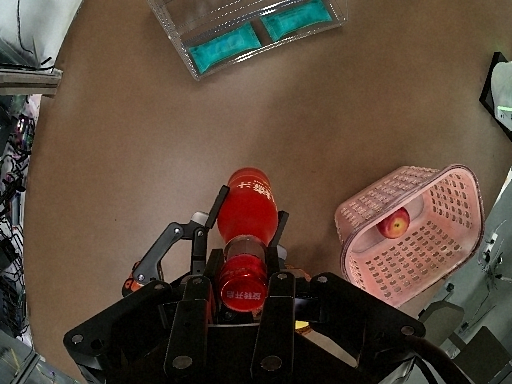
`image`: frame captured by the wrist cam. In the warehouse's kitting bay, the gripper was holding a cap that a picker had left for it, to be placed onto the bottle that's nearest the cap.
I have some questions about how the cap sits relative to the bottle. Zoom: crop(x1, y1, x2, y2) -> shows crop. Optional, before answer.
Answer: crop(200, 220, 300, 320)
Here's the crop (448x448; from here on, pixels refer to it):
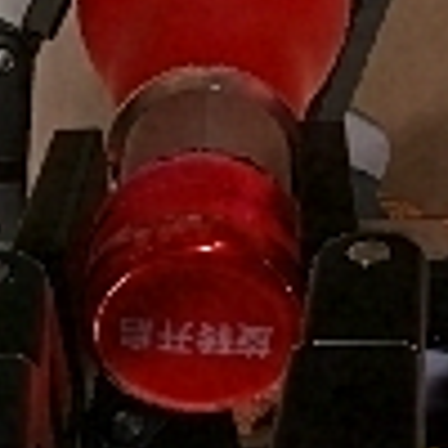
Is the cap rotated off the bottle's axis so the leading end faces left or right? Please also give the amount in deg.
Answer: 0°
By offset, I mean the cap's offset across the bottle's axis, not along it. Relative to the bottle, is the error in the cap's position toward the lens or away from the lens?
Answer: Away from the lens
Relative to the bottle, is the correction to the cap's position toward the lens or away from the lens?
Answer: Toward the lens
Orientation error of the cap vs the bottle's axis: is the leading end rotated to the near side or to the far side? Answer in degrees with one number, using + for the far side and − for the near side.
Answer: 0
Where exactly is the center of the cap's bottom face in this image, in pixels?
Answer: (199, 244)
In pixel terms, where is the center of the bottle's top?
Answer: (204, 224)
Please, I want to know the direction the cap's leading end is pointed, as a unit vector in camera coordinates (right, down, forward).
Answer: [-0.01, -0.29, 0.96]
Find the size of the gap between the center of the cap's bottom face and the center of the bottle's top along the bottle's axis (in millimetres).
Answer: 2 mm
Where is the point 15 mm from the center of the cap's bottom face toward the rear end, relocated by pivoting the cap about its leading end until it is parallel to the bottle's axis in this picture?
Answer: (197, 315)
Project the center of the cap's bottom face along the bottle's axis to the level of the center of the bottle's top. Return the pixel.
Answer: (200, 235)
